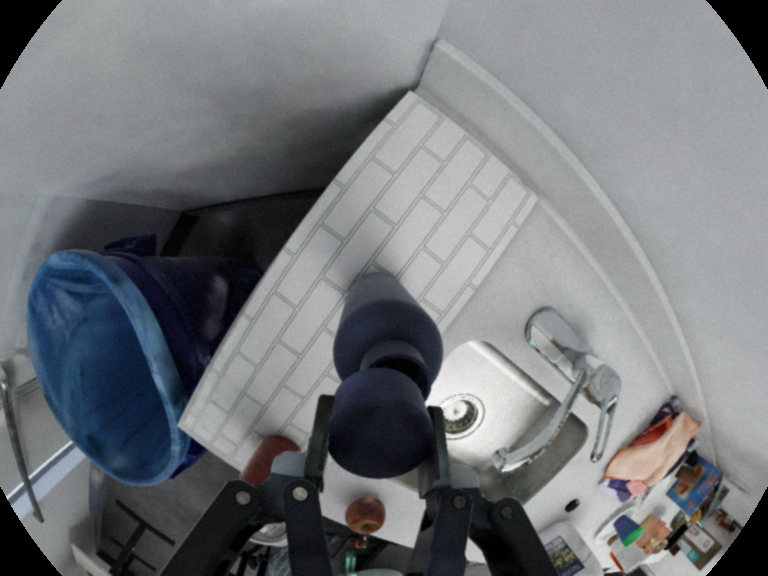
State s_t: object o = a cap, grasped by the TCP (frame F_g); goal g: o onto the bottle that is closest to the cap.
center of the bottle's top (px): (396, 387)
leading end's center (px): (378, 407)
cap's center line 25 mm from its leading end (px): (380, 440)
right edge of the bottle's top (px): (432, 381)
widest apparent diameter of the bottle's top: 72 px
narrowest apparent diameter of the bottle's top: 62 px
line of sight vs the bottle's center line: 29 deg
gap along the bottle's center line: 13.3 mm
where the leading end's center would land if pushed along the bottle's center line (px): (376, 393)

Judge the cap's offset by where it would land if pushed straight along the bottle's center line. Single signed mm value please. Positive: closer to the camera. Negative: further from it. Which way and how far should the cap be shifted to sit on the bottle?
1.8

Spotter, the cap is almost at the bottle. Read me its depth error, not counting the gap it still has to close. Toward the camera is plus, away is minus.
-1.8 mm

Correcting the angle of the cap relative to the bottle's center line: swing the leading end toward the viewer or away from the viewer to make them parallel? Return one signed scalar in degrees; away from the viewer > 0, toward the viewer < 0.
1
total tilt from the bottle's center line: 1 deg
